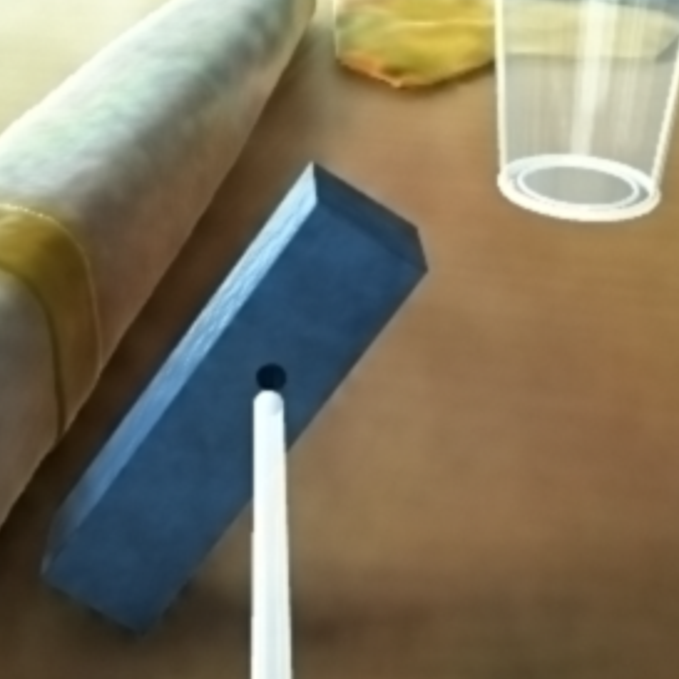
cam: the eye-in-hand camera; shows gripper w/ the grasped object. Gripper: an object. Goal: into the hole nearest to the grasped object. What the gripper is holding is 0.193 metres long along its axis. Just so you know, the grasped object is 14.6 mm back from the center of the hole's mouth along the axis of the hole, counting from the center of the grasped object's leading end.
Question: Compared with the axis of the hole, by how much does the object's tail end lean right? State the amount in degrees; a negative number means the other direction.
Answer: -0.4

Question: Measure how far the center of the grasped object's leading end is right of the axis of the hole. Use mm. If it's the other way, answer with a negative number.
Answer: -0.7

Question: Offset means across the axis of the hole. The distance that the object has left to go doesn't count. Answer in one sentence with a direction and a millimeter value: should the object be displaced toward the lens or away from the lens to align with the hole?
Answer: It should be displaced 2.3 mm away from the lens.

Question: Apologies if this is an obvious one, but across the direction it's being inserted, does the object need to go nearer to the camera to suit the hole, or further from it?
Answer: further

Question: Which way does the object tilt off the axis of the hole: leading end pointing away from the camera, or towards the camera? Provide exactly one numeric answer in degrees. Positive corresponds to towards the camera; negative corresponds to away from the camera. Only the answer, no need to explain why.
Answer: -0.9

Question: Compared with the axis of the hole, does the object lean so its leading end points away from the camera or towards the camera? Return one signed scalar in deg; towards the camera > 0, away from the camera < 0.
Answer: -0.9
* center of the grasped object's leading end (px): (268, 403)
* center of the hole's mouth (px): (271, 377)
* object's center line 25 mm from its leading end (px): (269, 471)
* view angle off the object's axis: 29.8 degrees
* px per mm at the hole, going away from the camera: 4.1
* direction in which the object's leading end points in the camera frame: [0.03, -0.29, 0.96]
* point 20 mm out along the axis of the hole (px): (272, 427)
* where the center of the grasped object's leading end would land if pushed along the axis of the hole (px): (267, 367)
